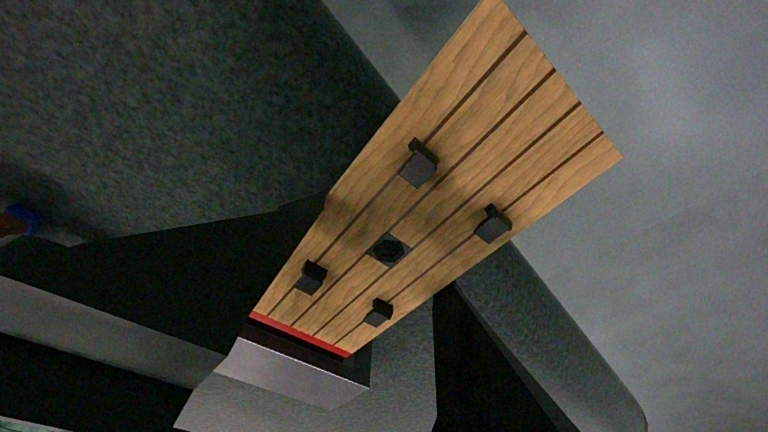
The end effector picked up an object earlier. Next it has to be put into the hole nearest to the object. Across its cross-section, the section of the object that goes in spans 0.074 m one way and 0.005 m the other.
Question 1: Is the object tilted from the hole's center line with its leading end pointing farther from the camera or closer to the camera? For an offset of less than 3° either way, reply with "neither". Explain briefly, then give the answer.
If it were straight, the object would be seen about 35° from end-on
It's seen about 36° from end-on
Its tail end leans 36 - 35 = 1° farther from the camera, so its leading end points closer to the camera
Answer: neither
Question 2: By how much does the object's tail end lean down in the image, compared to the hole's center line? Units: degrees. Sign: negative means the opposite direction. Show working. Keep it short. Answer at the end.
Leading end at (297, 332)
50 mm back along its center line: (343, 290)
If it were straight, that would be at (342, 291)
The difference has a component of 0.8 px up in the image
At about 1.91 px/mm, that's 0.8 / 1.91 = 0.4 mm
Its tail end leans asin(0.4 / 50) = 0° that way
Answer: 0
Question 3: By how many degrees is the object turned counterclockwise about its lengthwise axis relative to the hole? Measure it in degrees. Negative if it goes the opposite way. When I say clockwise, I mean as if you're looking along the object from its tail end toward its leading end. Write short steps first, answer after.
Across its leading end, its midline runs from (239, 308) to (346, 354)
Matched to the hole, that would run from (239, 308) to (346, 354)
So it's rolled about 0°
Answer: 0
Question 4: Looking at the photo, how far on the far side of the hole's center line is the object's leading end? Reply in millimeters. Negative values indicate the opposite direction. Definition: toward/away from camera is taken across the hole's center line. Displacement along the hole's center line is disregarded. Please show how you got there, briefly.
Leading end at (297, 332), hole at (293, 336)
Gap along the axis ≈ 8.2 mm
Pushed straight in, it lands at (290, 338)
Its miss has a component of 3.6 px closer to the camera
Scale that way ≈ 1.52 px/mm
Offset = 3.6 / 1.52 = 2.4 mm
Answer: -2.4
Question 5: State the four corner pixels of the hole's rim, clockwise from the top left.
(238, 305), (344, 351), (342, 363), (231, 317)
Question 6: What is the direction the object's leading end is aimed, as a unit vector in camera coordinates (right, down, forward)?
[-0.63, 0.64, 0.43]
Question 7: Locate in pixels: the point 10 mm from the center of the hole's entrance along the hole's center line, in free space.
(301, 329)
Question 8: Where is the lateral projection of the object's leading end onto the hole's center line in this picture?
(299, 330)
